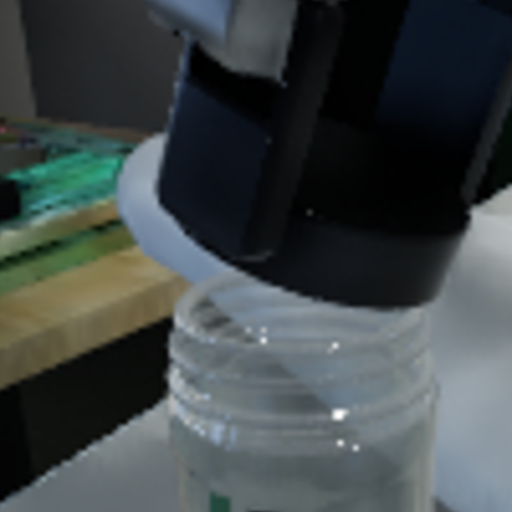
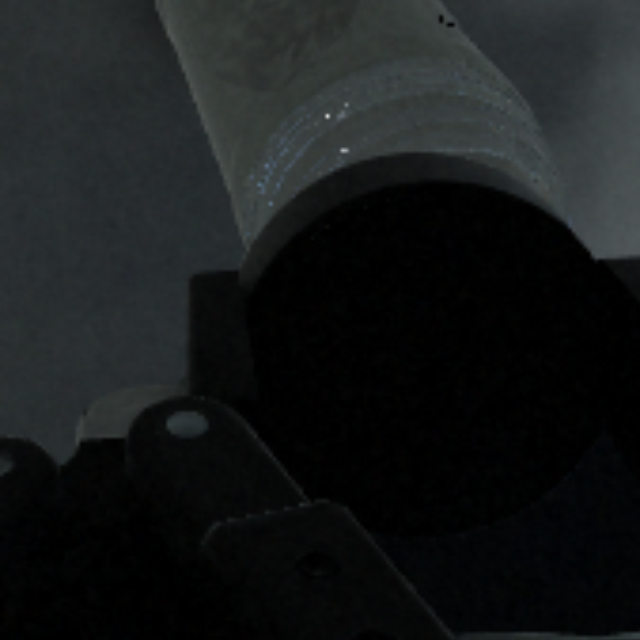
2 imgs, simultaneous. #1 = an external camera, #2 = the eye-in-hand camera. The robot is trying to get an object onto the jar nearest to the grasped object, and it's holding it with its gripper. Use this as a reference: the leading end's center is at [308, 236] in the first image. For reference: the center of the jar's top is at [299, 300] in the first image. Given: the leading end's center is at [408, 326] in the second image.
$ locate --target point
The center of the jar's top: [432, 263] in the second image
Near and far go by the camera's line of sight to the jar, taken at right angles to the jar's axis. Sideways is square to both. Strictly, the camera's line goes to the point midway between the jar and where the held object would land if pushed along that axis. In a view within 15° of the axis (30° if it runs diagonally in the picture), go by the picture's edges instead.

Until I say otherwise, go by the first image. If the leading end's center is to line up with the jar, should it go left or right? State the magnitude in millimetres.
Left, 2.0 mm
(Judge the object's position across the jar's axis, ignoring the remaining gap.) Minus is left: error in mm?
2.0 mm
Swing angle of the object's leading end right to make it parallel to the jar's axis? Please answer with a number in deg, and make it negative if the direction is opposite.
19
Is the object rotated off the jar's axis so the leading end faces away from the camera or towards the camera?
Away
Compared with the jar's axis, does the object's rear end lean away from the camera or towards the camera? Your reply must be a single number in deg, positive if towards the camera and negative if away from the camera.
5
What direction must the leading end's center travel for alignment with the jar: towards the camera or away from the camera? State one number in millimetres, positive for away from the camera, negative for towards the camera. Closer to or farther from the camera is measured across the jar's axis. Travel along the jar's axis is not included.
-6.8
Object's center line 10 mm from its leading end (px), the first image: [326, 181]
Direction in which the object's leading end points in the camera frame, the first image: [-0.30, 0.77, 0.56]
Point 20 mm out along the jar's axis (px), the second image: [487, 360]
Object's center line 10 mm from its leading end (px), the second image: [423, 359]
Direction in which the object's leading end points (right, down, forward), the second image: [0.00, -0.26, 0.96]
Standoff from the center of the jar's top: 8.8 mm
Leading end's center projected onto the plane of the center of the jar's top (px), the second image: [388, 285]
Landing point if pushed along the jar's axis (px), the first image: [310, 286]
